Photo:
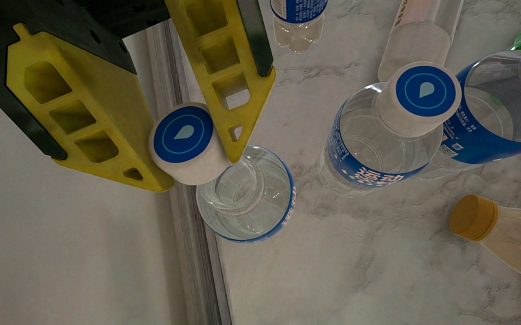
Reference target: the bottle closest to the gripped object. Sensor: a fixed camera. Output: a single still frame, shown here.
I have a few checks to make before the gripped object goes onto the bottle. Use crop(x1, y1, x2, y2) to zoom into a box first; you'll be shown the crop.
crop(110, 90, 270, 250)
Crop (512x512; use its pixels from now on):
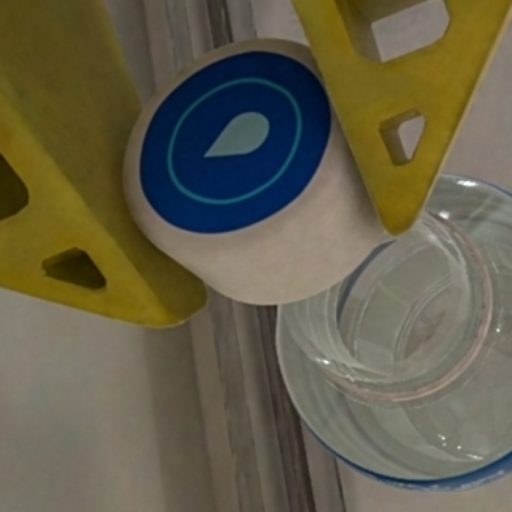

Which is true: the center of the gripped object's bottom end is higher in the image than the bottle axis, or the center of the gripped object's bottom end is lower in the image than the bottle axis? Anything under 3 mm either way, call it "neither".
Higher

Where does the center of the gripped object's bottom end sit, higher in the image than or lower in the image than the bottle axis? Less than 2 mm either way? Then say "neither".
Higher

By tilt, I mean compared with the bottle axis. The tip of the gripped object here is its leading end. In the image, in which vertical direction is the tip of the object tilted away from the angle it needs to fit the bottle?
Down

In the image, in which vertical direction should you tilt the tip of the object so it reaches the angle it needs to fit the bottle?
Up

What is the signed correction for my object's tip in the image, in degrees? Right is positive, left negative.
-5.6°

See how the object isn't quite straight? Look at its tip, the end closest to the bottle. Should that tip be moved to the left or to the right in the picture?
Left

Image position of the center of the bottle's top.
(369, 285)

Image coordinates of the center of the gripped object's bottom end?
(288, 195)

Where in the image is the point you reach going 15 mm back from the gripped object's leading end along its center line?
(234, 140)

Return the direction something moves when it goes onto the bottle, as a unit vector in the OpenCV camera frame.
[0.12, 0.22, 0.97]

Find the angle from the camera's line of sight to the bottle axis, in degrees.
17.2°

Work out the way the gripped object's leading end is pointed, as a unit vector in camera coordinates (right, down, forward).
[0.22, 0.40, 0.89]

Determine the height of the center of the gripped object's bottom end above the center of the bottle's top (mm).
9.3 mm

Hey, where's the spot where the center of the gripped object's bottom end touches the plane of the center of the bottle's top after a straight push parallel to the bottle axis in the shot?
(310, 212)

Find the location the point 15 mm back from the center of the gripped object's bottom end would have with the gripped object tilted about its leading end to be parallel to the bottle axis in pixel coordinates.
(244, 161)

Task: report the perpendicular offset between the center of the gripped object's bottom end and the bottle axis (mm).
14.2 mm
